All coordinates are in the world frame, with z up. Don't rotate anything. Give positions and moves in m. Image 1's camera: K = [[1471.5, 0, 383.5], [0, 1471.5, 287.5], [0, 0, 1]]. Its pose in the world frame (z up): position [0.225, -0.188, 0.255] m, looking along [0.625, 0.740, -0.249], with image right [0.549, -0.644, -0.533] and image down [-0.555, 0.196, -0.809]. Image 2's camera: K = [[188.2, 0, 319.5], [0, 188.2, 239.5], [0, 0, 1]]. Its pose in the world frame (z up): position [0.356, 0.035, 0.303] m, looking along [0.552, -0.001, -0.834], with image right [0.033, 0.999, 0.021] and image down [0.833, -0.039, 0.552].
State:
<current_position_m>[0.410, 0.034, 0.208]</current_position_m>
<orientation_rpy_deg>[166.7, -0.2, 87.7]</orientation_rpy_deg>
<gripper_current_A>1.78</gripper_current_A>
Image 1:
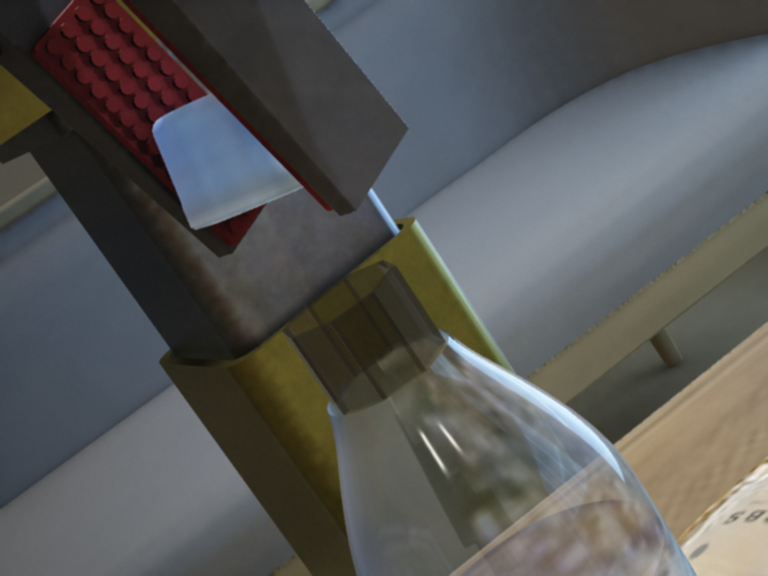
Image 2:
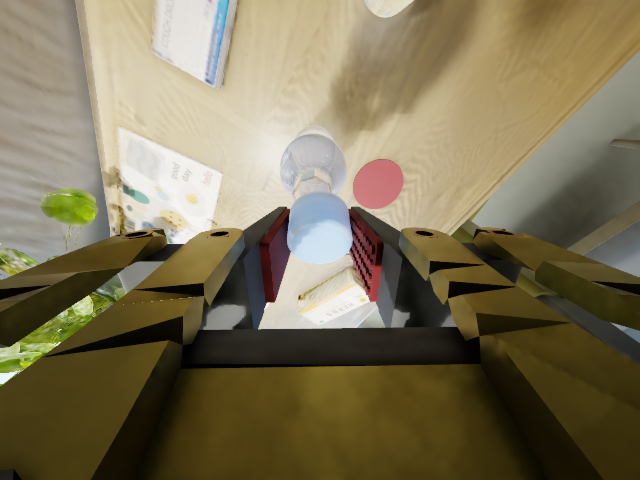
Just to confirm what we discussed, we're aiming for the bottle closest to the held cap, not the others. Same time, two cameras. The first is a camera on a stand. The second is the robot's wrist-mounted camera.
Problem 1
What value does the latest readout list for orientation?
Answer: [166.7, -0.2, 87.7]
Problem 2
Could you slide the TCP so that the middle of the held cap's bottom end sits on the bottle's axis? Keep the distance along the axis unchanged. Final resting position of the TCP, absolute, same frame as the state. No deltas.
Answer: [0.408, 0.030, 0.208]
